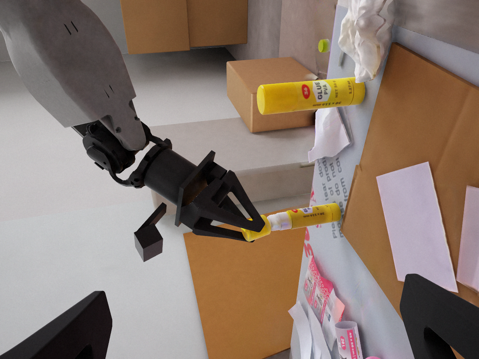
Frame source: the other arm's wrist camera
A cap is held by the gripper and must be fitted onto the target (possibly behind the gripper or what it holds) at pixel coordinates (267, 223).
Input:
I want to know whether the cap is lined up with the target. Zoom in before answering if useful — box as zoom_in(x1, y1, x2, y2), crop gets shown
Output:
zoom_in(200, 170, 300, 270)
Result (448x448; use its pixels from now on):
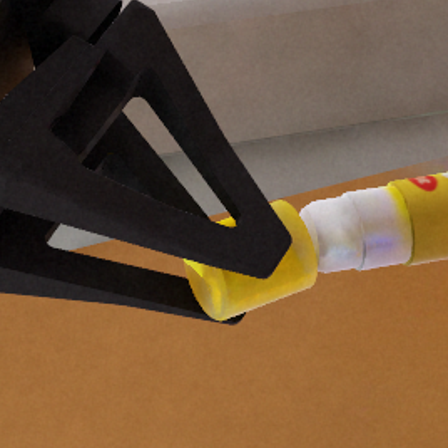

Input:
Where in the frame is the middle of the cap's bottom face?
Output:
(293, 243)

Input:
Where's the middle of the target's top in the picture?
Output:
(304, 239)

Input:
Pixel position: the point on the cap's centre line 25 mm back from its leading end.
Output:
(215, 272)

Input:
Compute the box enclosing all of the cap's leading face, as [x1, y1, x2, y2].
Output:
[270, 200, 317, 287]

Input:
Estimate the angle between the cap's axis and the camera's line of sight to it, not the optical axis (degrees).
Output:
67 degrees

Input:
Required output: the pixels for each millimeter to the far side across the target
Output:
0.9

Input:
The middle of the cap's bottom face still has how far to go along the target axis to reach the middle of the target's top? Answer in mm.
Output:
5 mm

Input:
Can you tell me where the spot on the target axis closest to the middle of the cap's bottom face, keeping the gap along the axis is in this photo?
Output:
(286, 242)

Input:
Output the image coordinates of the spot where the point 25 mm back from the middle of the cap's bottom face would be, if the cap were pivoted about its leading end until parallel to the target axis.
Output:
(208, 258)

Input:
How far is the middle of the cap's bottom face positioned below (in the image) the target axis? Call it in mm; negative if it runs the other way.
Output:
1

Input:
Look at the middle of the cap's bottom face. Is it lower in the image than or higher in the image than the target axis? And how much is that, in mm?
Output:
Lower, 1 mm

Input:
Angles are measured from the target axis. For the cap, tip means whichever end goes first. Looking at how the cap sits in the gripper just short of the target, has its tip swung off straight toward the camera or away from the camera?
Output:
Its tip has swung 9° away from the camera.

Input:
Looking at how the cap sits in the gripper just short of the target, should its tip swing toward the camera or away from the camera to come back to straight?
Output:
Its tip should swing 9° toward the camera.

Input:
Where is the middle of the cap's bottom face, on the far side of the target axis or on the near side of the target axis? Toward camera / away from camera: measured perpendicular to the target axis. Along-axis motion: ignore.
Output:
Near side

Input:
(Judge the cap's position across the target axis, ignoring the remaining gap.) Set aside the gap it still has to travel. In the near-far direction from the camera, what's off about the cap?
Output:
It's too near the camera.

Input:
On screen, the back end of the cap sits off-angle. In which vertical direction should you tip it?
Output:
Up

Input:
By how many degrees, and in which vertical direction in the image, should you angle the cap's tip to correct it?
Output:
9° down
